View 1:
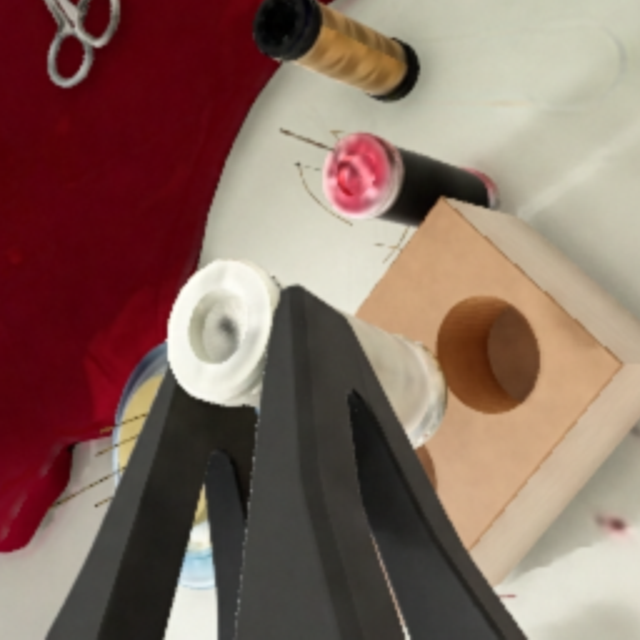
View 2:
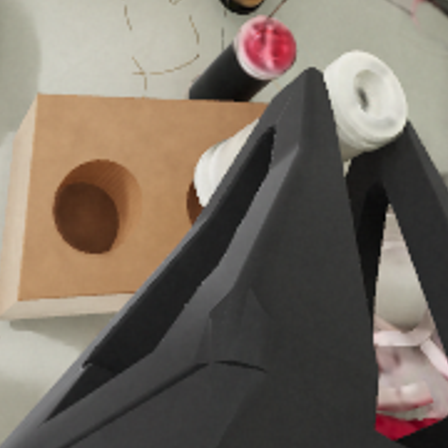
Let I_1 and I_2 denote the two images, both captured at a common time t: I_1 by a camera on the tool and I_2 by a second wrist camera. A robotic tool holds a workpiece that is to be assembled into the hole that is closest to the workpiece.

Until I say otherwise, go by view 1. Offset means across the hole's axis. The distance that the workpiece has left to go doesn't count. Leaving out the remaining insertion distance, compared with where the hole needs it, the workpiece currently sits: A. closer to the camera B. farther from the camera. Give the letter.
B

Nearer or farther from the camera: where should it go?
nearer

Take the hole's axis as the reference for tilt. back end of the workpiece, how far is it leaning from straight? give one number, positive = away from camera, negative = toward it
-5°

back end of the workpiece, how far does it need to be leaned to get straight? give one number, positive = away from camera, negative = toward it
+5°

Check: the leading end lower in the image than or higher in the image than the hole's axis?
Lower

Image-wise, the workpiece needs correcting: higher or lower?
Higher

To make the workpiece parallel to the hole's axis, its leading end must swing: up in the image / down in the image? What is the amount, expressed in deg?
Up, 11°

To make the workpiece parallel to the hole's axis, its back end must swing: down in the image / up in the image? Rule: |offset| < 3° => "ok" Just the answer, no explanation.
Down
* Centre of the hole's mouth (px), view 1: [485, 353]
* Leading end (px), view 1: [400, 393]
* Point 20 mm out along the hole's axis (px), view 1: [439, 353]
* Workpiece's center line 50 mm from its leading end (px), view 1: [246, 335]
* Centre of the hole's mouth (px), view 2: [226, 203]
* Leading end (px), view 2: [227, 184]
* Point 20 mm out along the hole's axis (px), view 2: [253, 186]
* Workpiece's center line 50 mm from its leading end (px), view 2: [351, 106]
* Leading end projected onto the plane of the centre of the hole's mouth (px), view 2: [195, 206]
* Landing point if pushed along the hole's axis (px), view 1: [462, 388]
